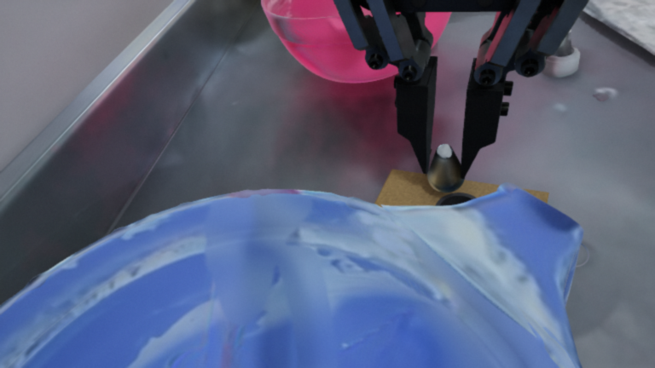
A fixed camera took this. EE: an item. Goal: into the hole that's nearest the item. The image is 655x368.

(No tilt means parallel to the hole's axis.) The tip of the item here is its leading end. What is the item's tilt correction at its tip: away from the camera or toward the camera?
The tip needs 22° toward the camera.

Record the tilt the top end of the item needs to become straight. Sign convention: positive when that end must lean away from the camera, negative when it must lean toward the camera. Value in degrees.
22°

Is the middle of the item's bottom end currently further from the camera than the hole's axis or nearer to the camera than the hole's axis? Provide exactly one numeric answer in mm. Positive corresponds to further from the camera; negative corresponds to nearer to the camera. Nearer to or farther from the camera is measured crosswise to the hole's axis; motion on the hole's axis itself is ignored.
12.3

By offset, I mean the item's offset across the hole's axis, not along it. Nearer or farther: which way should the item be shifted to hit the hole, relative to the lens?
Nearer

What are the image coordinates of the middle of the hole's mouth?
x=458, y=209

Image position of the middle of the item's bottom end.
x=446, y=176

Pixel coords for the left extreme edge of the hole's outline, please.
x=438, y=210

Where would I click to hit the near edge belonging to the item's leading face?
x=446, y=192

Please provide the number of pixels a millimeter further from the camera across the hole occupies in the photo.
1.5

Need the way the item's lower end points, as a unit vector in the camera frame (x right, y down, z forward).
[0.28, 0.37, 0.88]

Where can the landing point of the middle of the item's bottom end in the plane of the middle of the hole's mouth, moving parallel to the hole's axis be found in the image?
x=447, y=192

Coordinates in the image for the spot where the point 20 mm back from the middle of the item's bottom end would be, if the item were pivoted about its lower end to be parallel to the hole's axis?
x=443, y=146
